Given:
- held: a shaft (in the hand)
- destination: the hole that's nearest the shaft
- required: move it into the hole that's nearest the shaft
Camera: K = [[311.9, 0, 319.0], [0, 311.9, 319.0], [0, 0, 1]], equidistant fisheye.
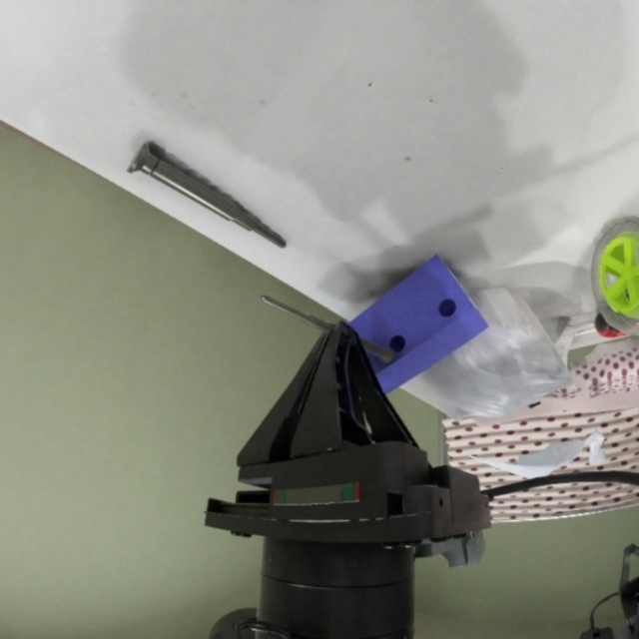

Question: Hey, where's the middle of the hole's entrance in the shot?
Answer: (397,343)

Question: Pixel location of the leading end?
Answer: (387,355)

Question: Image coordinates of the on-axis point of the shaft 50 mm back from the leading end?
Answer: (337,332)

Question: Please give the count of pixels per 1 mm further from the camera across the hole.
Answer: 1.3

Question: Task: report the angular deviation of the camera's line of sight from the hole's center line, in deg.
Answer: 32 degrees

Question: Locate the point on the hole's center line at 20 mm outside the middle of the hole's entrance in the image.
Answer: (380,335)

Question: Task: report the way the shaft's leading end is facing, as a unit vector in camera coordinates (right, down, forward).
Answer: [0.67, 0.32, 0.67]

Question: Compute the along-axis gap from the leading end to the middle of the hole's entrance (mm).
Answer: 1.3 mm

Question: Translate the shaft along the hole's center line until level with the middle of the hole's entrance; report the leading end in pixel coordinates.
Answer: (388,355)

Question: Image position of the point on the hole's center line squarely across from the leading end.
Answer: (396,343)

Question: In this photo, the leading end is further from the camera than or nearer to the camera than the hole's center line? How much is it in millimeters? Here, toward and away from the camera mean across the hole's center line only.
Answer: further, 1.9 mm

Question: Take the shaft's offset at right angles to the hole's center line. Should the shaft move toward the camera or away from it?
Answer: toward

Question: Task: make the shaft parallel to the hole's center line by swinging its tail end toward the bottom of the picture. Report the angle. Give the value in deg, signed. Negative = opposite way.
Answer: 1

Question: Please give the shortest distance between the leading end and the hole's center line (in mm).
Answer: 9.2 mm
